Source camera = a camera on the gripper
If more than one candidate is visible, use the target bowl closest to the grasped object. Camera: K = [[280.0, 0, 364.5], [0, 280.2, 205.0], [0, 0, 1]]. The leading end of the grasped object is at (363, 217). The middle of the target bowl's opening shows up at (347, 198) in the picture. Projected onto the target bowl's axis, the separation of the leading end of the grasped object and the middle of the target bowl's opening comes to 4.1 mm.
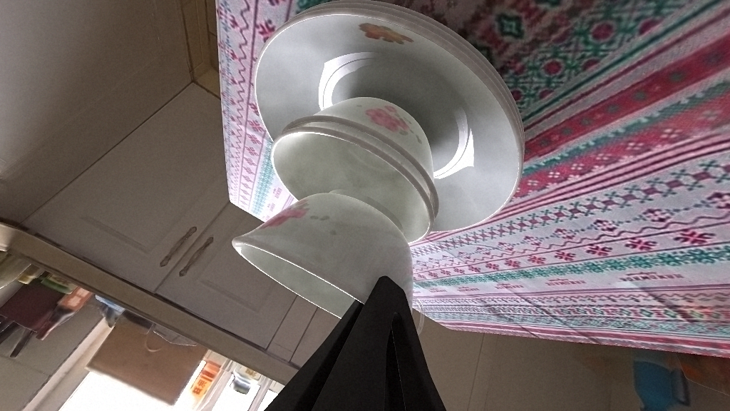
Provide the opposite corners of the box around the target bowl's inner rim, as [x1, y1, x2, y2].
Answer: [273, 133, 427, 242]

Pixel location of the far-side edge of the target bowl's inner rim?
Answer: (335, 226)

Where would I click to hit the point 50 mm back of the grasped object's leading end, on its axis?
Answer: (323, 289)

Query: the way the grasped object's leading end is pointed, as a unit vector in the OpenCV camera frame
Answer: [0.44, -0.78, 0.45]

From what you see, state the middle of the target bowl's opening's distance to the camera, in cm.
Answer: 17.4 cm

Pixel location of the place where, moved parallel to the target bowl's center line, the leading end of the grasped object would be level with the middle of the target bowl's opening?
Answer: (366, 212)

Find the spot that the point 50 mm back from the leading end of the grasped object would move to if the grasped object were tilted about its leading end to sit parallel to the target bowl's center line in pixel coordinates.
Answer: (327, 291)

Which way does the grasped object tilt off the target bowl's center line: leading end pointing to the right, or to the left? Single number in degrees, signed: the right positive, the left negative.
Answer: +2

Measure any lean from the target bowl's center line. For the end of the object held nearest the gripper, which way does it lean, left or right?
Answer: left

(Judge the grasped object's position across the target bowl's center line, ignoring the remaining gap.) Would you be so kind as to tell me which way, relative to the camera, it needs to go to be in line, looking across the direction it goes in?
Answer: Toward the camera

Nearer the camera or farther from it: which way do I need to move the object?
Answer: Nearer the camera.
